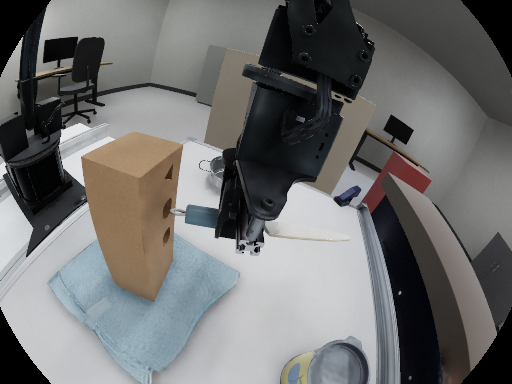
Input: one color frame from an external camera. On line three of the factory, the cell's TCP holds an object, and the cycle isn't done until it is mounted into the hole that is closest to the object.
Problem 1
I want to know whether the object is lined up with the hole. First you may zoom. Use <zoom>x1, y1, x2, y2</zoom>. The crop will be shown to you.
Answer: <zoom>140, 170, 240, 270</zoom>
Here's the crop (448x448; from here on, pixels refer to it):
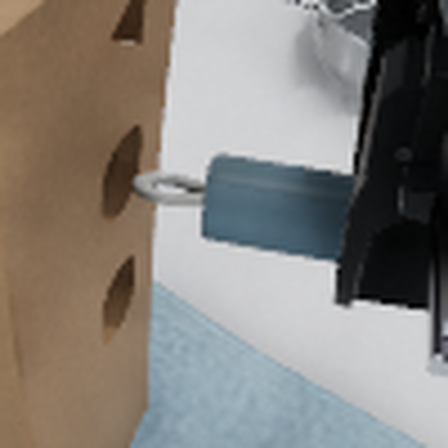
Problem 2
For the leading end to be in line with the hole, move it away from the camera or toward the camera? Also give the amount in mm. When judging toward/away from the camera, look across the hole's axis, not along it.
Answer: Hard to tell from this view: probably between 7.0 mm toward and 3.0 mm away. A closer look or another angle would help.
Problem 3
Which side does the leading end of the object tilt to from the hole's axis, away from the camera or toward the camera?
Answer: toward
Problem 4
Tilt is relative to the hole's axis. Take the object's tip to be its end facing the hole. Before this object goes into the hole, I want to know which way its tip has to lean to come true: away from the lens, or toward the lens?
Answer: Away from the lens
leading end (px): (132, 181)
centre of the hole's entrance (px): (121, 176)
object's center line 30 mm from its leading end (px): (311, 214)
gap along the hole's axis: 2.1 mm
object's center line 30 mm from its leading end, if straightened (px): (304, 238)
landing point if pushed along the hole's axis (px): (121, 177)
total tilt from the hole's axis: 9°
